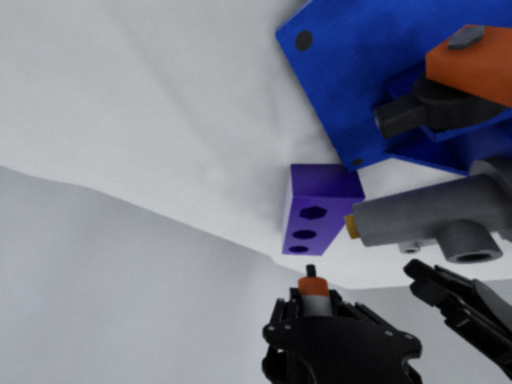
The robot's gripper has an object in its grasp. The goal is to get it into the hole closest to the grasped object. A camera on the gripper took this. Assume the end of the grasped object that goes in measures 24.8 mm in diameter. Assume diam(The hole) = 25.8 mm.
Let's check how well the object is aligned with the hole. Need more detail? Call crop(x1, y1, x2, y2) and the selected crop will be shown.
crop(240, 200, 370, 330)
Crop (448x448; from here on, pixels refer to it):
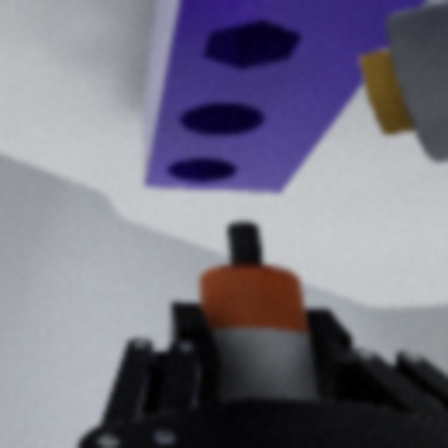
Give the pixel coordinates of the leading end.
(242, 224)
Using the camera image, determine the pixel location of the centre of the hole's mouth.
(221, 120)
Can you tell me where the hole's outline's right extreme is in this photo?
(264, 118)
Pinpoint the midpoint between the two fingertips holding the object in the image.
(247, 332)
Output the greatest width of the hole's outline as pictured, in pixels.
84
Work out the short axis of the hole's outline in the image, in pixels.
32
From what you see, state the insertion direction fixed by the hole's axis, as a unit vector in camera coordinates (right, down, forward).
[0.06, -0.82, 0.57]
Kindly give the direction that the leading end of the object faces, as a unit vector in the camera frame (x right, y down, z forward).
[0.05, -0.81, 0.58]
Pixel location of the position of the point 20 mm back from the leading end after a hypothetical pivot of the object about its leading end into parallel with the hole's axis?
(250, 302)
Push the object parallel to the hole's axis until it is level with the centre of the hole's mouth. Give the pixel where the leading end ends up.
(231, 119)
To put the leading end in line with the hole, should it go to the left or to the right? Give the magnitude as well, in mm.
3.1 mm left
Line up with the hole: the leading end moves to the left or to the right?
Left
